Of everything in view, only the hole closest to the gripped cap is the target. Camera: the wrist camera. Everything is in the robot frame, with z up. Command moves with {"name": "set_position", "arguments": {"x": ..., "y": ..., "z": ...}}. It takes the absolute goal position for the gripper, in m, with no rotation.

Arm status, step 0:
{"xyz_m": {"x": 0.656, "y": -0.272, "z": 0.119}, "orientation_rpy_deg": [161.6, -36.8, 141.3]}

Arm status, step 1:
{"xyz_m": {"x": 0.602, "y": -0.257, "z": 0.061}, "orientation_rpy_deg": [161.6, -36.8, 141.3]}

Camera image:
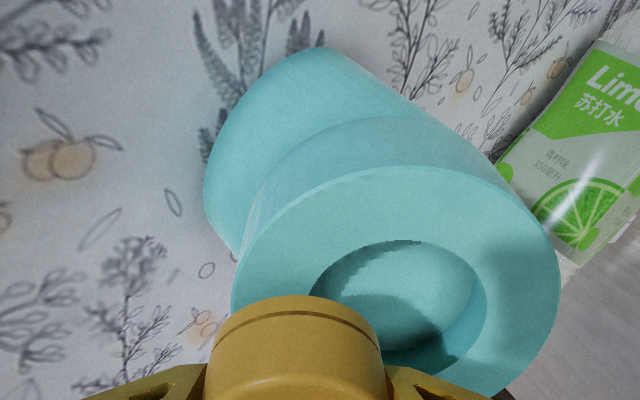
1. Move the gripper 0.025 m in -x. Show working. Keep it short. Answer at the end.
Now at {"x": 0.602, "y": -0.257, "z": 0.061}
Move by {"x": -0.025, "y": 0.000, "z": 0.000}
x: 0.602 - 0.025 = 0.577
y: -0.257 + 0.000 = -0.257
z: 0.061 + 0.000 = 0.061
Answer: {"name": "set_position", "arguments": {"x": 0.577, "y": -0.257, "z": 0.061}}
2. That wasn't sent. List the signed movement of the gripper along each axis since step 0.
{"x": -0.054, "y": 0.015, "z": -0.058}
